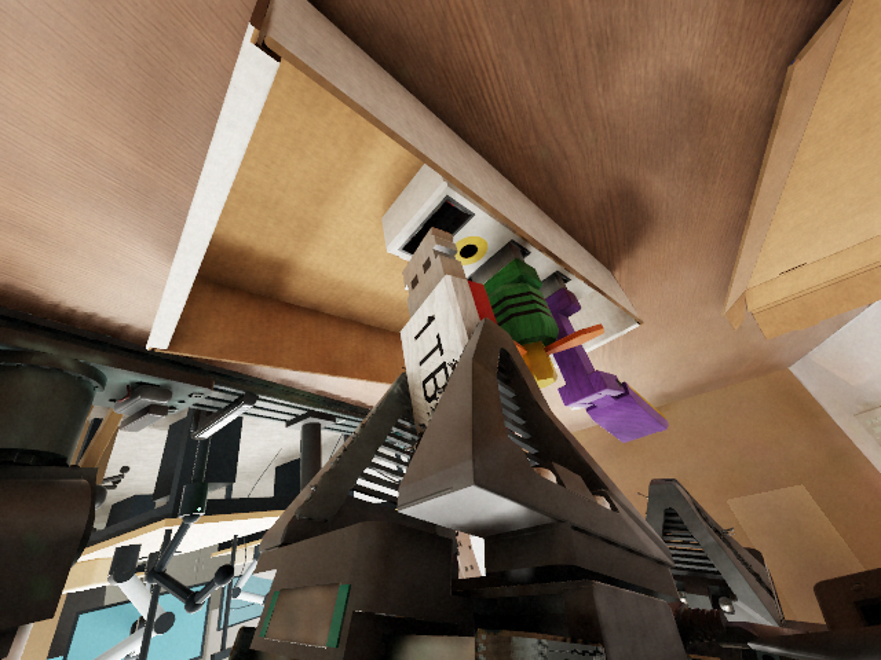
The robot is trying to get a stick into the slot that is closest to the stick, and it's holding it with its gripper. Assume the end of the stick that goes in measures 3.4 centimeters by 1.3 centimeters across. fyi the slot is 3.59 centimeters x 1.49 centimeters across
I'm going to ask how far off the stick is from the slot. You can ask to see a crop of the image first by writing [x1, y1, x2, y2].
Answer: [310, 140, 570, 400]
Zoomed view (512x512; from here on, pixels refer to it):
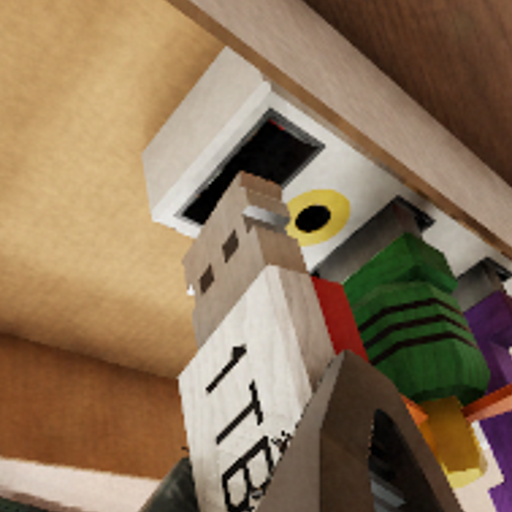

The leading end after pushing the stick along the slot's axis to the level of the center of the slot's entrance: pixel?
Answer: (220, 189)

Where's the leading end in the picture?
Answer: (228, 220)

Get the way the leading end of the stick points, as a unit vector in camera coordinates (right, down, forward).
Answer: [-0.19, -0.83, 0.52]

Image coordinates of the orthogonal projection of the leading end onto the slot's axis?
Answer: (256, 212)

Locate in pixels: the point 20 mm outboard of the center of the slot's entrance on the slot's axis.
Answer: (262, 232)

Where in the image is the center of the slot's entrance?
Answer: (247, 182)

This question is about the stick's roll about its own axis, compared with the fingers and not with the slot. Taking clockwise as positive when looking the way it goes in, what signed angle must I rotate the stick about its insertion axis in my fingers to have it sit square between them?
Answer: 10°

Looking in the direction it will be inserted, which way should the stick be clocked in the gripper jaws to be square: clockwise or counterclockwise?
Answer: Clockwise

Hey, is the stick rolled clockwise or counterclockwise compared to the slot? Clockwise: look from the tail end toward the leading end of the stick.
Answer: counterclockwise

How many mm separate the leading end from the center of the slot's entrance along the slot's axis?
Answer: 12.3 mm

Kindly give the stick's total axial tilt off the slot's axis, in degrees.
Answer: 1°
